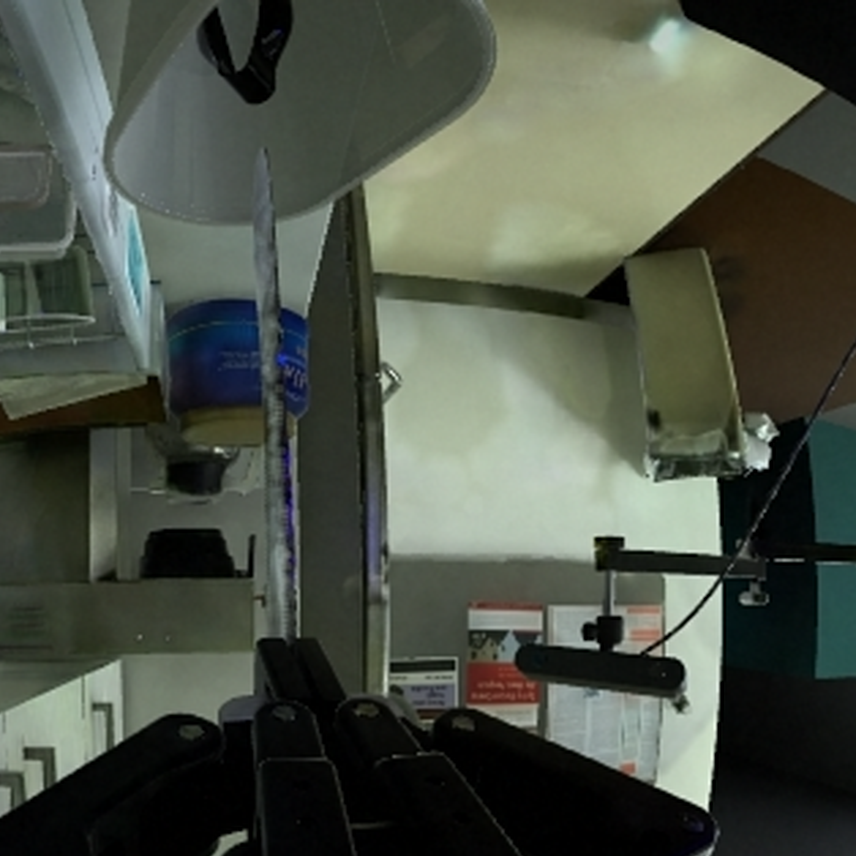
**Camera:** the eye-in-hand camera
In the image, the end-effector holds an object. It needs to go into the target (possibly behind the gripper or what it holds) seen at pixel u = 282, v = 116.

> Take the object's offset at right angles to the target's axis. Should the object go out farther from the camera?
No
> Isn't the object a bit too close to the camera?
No
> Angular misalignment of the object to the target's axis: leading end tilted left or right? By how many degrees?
1° left
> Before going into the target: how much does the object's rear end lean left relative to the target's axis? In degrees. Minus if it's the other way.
-1
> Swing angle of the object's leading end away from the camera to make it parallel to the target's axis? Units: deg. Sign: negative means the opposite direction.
-13
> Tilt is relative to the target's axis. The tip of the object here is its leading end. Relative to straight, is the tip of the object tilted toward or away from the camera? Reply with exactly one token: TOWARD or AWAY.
AWAY
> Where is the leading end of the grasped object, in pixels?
(260, 151)
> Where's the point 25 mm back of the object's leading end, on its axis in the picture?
(263, 192)
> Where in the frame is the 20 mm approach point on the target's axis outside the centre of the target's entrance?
(285, 157)
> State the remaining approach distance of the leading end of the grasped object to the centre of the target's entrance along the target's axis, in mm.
1 mm
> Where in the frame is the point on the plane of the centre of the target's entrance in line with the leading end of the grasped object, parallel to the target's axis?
(260, 149)
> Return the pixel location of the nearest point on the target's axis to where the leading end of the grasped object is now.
(282, 117)
